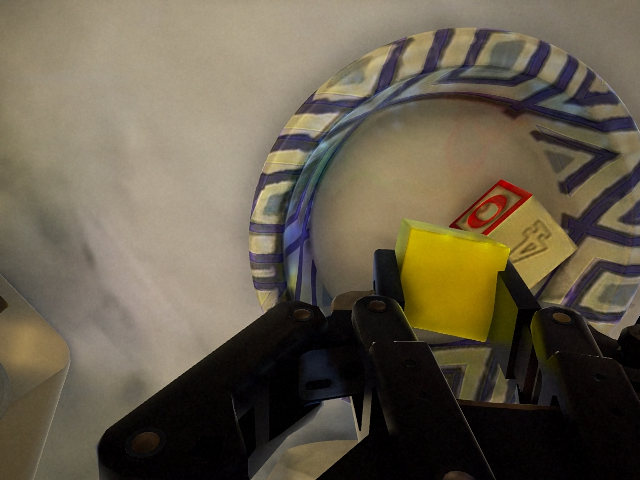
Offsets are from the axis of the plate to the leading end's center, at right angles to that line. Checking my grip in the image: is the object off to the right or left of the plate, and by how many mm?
Left, 10 mm
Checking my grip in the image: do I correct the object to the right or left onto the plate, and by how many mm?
Right, 10 mm
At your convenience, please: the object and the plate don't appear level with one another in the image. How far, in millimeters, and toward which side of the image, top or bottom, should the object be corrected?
Toward the top, 3 mm
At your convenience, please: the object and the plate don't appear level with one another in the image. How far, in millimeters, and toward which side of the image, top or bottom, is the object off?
Toward the bottom, 3 mm
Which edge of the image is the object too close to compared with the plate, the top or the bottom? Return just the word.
bottom
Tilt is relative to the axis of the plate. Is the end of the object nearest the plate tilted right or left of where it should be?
right
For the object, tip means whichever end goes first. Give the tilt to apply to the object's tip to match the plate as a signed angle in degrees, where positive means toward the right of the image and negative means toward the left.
-7°
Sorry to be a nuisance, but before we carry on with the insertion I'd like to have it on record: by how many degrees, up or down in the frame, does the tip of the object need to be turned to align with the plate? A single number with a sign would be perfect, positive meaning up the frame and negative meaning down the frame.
+9°
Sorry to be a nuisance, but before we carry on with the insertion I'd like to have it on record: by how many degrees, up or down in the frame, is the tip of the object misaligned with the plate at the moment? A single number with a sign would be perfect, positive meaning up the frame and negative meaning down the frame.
-9°
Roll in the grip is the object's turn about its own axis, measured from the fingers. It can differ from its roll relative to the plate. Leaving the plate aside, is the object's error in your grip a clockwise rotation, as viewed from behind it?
Yes
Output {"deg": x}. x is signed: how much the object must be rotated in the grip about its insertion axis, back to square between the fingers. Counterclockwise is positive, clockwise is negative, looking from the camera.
{"deg": 9}
